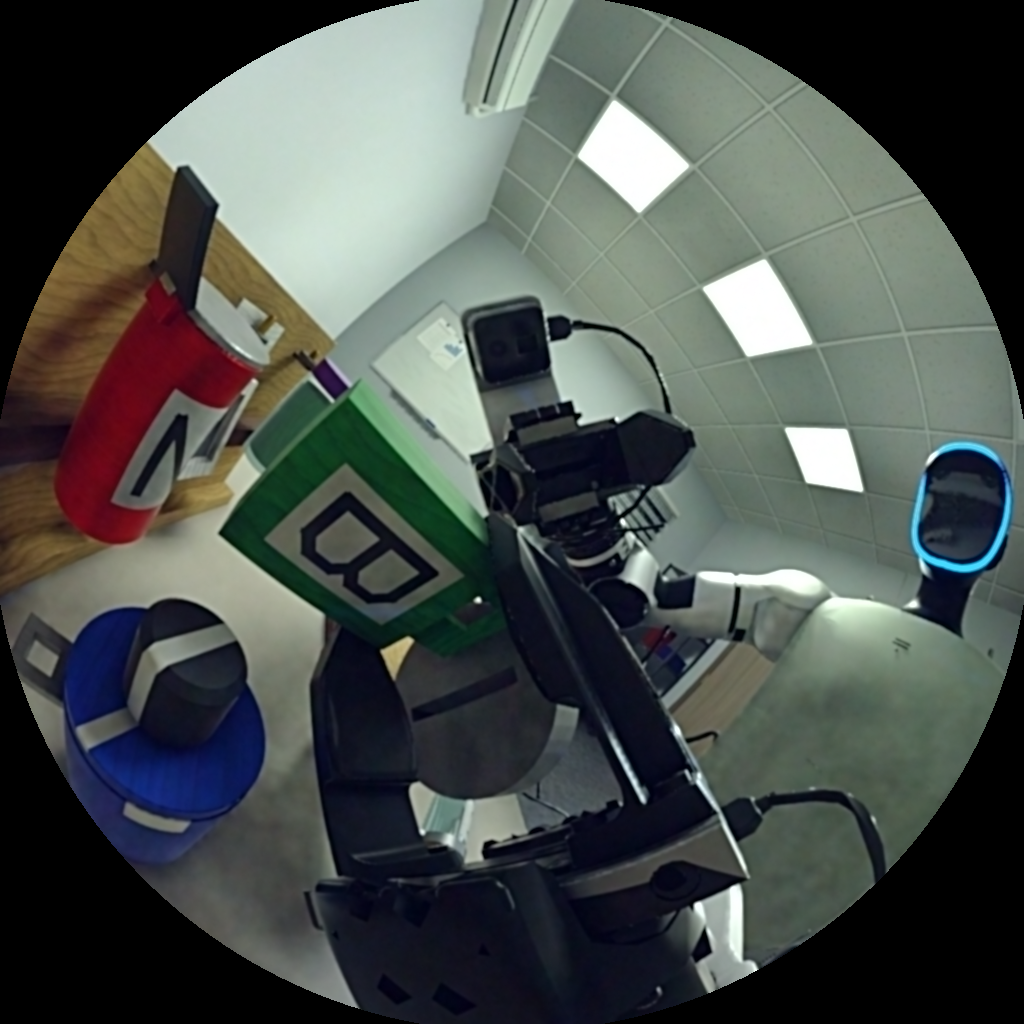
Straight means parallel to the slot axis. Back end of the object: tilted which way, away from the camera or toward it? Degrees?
Away from the camera, 2.4°
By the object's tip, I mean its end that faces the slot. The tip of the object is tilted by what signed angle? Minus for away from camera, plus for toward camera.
+2.4°
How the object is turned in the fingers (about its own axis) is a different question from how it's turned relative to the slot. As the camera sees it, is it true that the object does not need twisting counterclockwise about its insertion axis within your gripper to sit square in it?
No
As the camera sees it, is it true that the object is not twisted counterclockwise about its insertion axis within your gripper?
Yes
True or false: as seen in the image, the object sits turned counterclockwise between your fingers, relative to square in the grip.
False
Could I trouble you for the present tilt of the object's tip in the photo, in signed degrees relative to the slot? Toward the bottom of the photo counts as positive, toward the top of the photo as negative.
+6.7°
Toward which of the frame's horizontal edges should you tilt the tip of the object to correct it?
Toward the top edge
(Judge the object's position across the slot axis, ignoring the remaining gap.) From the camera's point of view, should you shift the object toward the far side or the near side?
The far side
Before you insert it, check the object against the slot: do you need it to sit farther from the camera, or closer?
Farther
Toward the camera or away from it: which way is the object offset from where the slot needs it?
Toward
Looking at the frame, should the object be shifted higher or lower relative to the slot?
Lower
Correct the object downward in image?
Yes
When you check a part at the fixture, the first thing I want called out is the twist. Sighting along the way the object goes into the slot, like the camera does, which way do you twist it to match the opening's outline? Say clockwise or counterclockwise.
clockwise
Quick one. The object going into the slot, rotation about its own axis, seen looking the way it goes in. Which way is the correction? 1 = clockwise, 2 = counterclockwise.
1
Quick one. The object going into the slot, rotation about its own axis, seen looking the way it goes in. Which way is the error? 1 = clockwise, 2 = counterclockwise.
2
